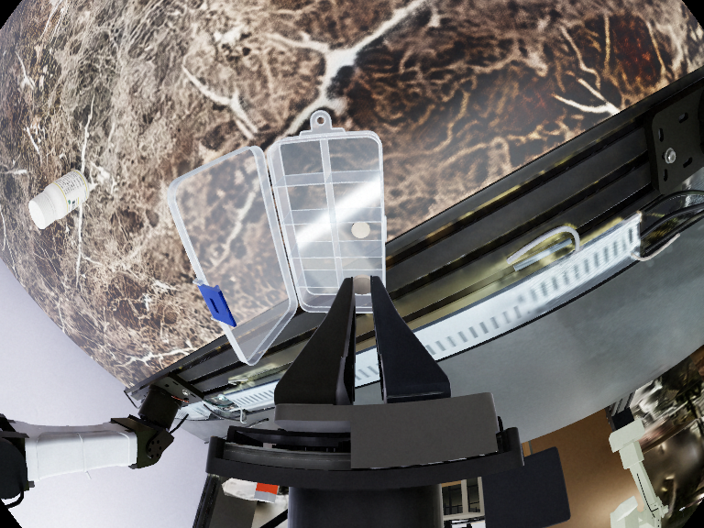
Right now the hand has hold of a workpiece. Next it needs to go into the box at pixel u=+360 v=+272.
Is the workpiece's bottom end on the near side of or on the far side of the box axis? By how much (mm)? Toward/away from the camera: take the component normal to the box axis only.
near side, 18.4 mm
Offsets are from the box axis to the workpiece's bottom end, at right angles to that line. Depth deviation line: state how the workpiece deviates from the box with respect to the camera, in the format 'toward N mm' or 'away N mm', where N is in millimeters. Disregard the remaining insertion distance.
toward 18.4 mm
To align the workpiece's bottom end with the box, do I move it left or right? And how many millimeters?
left, 1.7 mm
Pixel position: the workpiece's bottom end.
[362, 281]
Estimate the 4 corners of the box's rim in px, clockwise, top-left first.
[335, 258], [382, 257], [383, 286], [339, 286]
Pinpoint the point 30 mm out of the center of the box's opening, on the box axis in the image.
[356, 304]
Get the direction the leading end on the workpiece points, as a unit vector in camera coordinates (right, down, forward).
[0.00, -0.59, 0.81]
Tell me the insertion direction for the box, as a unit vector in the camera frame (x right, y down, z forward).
[0.09, -0.59, 0.80]
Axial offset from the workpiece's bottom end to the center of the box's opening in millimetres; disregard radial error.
30.9 mm
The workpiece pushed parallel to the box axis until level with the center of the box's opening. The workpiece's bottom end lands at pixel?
[365, 249]
